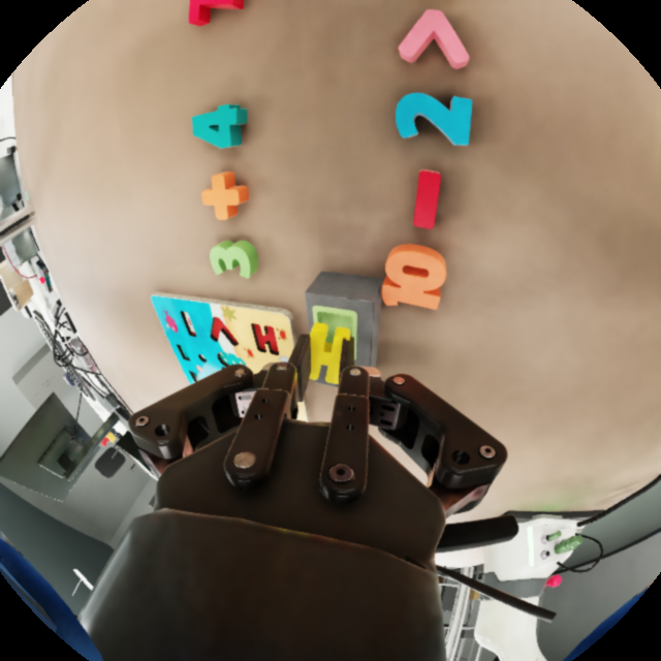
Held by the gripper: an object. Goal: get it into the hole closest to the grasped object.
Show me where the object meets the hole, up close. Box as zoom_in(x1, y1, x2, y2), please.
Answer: zoom_in(290, 290, 400, 400)
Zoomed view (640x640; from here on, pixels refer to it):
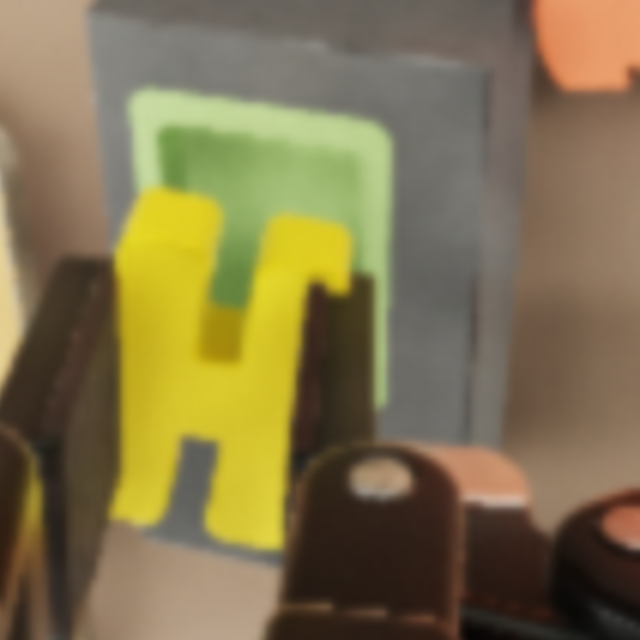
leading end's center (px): (220, 342)
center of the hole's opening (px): (262, 258)
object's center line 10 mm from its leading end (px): (210, 388)
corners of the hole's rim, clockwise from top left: (155, 121), (363, 152), (361, 385), (174, 350)
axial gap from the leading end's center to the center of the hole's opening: 15.2 mm
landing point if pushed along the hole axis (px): (264, 255)
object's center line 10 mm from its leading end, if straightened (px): (189, 406)
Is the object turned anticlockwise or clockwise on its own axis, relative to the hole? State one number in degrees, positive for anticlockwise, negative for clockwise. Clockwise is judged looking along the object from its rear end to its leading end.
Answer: -9.3
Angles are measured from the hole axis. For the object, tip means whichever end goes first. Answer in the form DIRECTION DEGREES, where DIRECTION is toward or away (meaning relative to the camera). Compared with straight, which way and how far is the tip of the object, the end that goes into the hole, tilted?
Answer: away 18.2
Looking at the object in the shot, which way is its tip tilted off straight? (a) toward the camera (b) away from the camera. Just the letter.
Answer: b
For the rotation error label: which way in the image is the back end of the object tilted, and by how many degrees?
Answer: Right, 6.3°
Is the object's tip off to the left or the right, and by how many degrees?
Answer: The left, 6.3°
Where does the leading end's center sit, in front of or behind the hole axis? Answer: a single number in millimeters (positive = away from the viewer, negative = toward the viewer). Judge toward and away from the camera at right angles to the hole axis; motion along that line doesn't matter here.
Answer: -0.5
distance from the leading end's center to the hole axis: 0.5 mm
